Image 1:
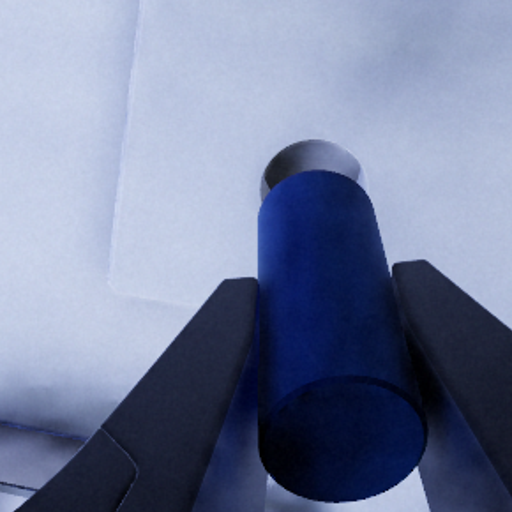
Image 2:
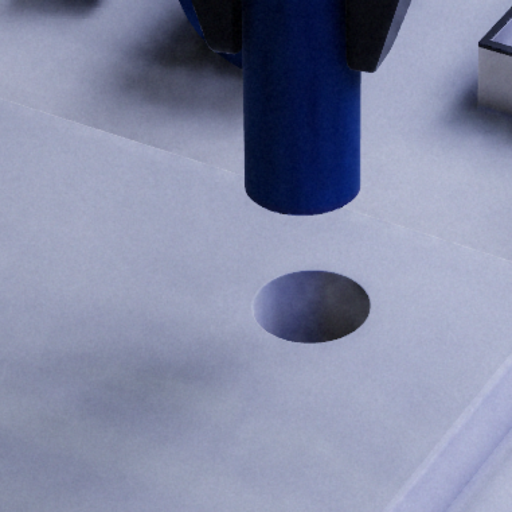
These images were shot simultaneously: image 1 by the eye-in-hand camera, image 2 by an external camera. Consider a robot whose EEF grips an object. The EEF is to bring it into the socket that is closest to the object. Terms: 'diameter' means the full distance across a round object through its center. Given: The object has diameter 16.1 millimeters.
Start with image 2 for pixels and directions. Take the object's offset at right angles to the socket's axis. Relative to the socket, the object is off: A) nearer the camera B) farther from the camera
A
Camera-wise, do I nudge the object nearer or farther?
farther
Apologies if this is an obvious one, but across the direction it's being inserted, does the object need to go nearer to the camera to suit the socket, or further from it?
further
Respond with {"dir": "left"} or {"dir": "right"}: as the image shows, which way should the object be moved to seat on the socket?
{"dir": "right"}
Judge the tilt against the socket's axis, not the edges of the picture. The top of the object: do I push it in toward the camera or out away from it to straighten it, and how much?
In toward the camera, 6 degrees
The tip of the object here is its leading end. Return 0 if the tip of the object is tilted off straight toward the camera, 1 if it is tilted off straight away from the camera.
0
